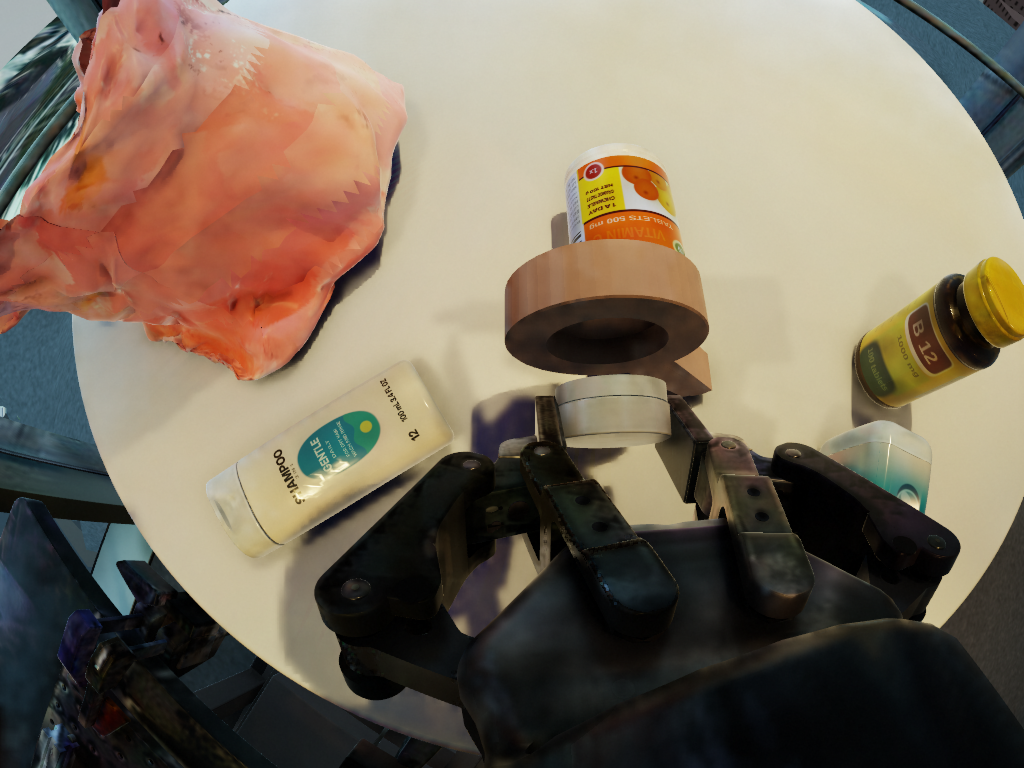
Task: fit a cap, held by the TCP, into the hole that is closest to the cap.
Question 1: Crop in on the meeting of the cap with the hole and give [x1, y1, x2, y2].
[490, 240, 700, 450]
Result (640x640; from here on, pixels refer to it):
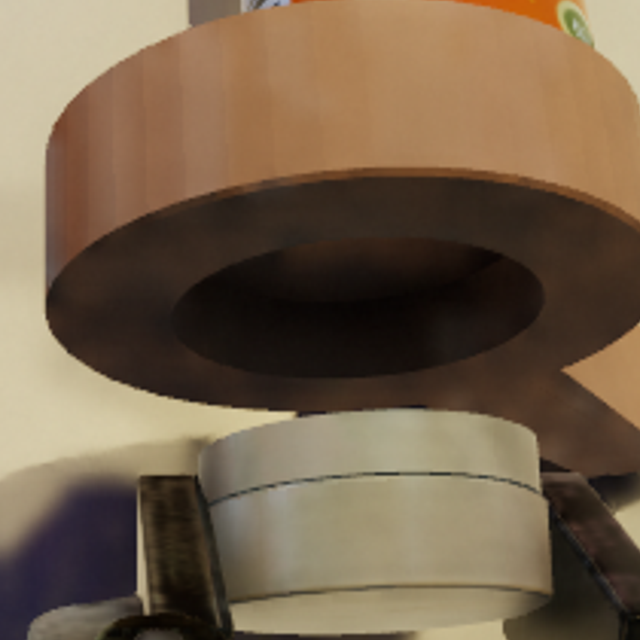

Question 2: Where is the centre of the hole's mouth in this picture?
(358, 316)

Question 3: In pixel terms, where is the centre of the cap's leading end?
(367, 454)

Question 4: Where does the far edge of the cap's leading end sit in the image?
(369, 489)

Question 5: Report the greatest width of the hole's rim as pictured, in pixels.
373 px

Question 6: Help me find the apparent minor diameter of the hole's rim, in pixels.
140 px

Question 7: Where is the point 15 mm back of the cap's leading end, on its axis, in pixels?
(373, 588)

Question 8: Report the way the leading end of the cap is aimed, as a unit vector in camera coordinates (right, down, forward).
[-0.01, -0.97, 0.24]

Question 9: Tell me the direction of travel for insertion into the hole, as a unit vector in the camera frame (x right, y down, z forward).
[-0.01, -0.95, 0.30]

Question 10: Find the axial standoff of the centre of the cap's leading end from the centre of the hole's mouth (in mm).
16 mm

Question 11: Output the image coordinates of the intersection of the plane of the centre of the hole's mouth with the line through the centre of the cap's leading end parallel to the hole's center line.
(357, 316)

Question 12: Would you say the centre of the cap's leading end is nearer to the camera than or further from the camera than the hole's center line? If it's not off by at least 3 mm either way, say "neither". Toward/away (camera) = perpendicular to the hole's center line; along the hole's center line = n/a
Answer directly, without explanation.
neither

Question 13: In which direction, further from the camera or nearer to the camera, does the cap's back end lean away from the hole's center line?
Further

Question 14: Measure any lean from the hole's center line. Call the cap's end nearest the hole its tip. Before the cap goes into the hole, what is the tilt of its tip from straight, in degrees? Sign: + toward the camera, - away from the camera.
+3°

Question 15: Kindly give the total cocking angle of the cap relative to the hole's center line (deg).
3°
